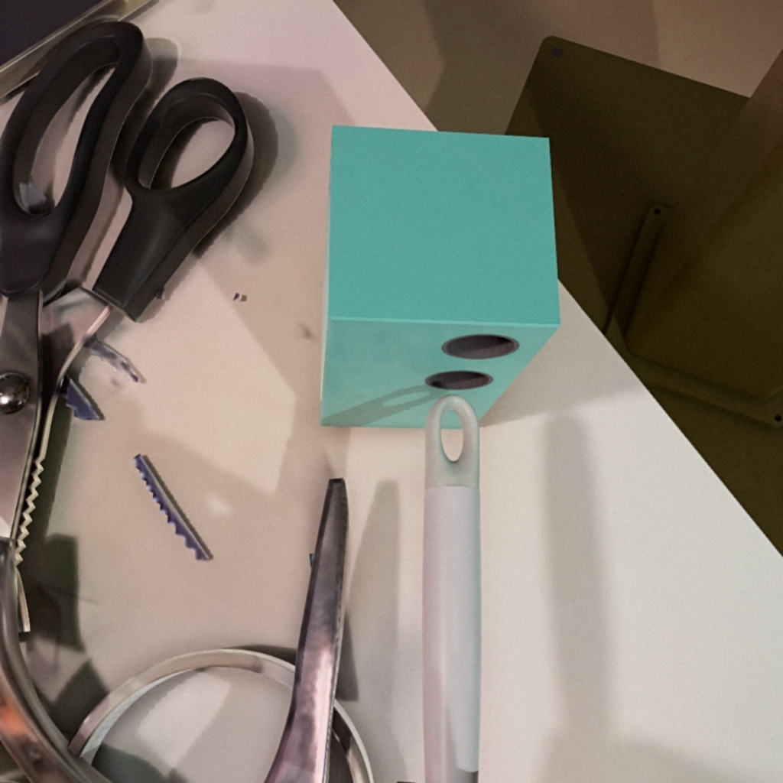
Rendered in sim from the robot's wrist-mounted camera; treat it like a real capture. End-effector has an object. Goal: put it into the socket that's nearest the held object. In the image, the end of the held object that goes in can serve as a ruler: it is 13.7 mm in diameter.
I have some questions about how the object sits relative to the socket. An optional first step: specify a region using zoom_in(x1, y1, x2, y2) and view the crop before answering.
zoom_in(290, 270, 590, 570)
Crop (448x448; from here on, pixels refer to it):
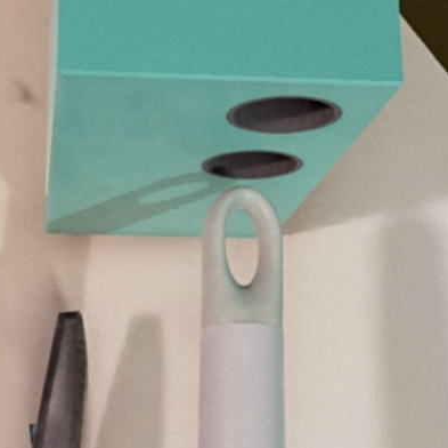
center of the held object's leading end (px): [241, 187]
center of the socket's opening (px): [252, 165]
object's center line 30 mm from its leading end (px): [242, 364]
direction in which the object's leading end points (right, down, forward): [0.02, -0.94, 0.33]
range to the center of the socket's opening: 20.6 cm
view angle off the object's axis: 71°
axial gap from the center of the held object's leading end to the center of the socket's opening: 0.0038 m
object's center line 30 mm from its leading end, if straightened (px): [246, 366]
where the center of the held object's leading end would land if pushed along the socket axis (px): [241, 166]
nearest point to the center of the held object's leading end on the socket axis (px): [252, 186]
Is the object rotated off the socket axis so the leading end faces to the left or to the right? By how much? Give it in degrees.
right, 1°
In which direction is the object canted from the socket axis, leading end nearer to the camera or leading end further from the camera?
further
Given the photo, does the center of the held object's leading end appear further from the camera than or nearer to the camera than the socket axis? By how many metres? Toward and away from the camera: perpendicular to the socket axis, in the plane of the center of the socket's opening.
further, 0.0004 m
